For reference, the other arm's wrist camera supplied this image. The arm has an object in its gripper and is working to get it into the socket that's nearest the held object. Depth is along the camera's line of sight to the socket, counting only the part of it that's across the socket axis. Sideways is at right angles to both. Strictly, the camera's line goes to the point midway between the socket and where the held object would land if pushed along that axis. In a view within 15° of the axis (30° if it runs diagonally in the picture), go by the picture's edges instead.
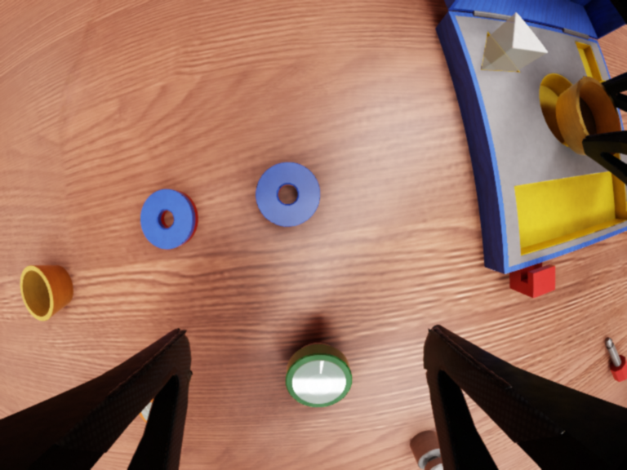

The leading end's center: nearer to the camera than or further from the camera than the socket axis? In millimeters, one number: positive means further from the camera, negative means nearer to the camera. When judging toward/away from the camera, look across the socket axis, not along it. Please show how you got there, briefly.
Leading end at (576,122), socket at (565,109)
Gap along the axis ≈ 3.1 mm
Pushed straight in, it lands at (573,123)
Its miss has a component of 3.1 px further from the camera
Scale that way ≈ 0.7 px/mm
Offset = 3.1 / 0.7 = 4.4 mm
So: 4.4
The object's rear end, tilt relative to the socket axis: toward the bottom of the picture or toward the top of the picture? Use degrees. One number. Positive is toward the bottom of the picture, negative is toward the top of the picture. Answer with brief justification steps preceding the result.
Leading end at (576,122)
20 mm back along its center line: (594,117)
If it were straight, that would be at (595,117)
The difference has a component of 0.6 px toward the top of the picture
At about 1.42 px/mm, that's 0.6 / 1.42 = 0.4 mm
Its rear end leans asin(0.4 / 20) = 1° that way, so its leading end points toward the bottom of the picture
So: -1
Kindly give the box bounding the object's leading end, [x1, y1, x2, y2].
[555, 91, 595, 155]
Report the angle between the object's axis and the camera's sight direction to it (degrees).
52
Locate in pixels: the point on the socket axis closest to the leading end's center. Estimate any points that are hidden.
(568,108)
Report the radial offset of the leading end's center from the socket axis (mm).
12.6
